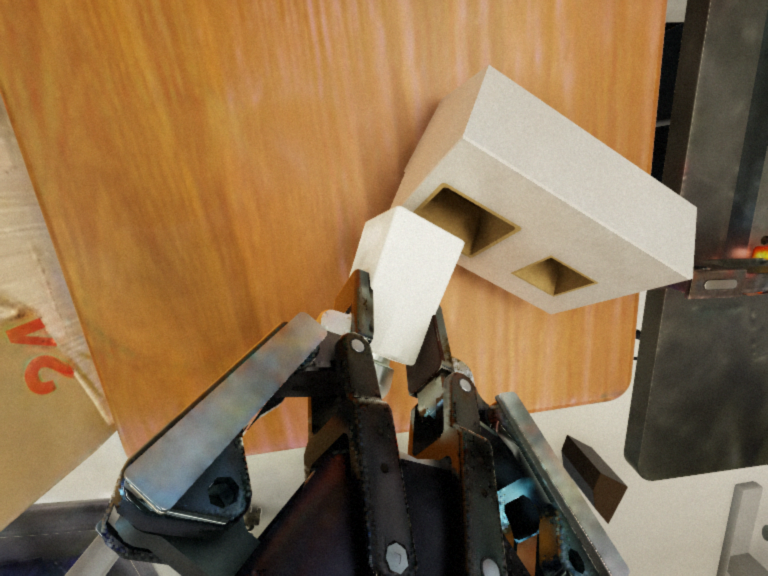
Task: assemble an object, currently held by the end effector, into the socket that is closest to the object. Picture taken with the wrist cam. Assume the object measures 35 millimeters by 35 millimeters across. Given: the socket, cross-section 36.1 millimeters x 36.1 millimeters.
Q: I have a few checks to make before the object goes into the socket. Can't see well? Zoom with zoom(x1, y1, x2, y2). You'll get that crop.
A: zoom(290, 100, 570, 380)
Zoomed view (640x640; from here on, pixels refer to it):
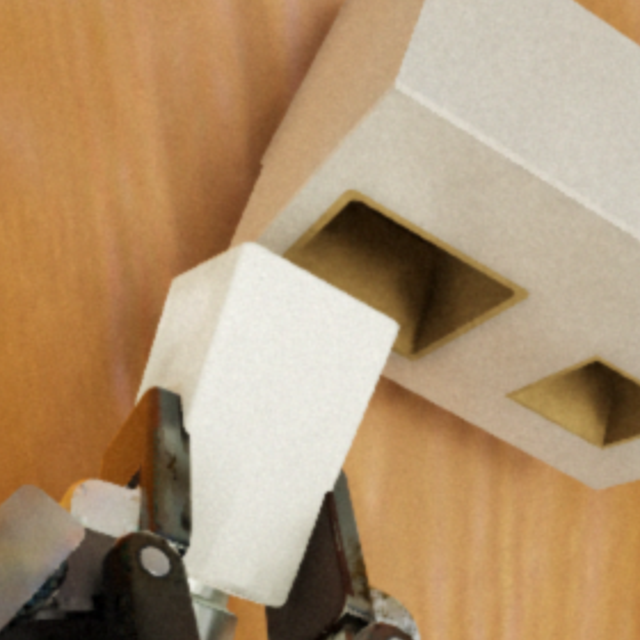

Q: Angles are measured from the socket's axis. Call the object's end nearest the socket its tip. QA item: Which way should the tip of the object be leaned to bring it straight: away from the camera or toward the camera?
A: The tip should be leaned 10.3° away from the camera.

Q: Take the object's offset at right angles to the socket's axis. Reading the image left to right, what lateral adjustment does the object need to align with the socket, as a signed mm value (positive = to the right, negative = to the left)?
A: +18.4 mm

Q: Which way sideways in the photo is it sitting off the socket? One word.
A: left

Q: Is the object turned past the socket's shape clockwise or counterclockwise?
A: clockwise

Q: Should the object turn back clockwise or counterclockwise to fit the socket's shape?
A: counterclockwise

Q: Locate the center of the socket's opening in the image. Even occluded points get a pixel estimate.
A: (385, 285)

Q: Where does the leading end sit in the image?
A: (282, 298)

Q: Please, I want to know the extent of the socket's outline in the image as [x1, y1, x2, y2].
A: [270, 196, 518, 356]

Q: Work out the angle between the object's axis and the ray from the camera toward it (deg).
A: 69.5°

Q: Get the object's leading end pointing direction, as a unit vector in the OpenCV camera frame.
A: [0.33, -0.92, 0.19]

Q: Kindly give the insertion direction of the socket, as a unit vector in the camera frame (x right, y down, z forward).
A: [0.34, -0.87, 0.37]

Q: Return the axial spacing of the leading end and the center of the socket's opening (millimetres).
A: 9.3 mm

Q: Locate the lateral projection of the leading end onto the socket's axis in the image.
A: (372, 324)

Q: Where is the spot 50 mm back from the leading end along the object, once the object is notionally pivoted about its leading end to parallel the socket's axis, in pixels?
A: (194, 528)

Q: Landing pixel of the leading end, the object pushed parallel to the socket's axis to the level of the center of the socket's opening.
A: (296, 260)

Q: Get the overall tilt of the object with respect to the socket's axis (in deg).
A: 10.3°
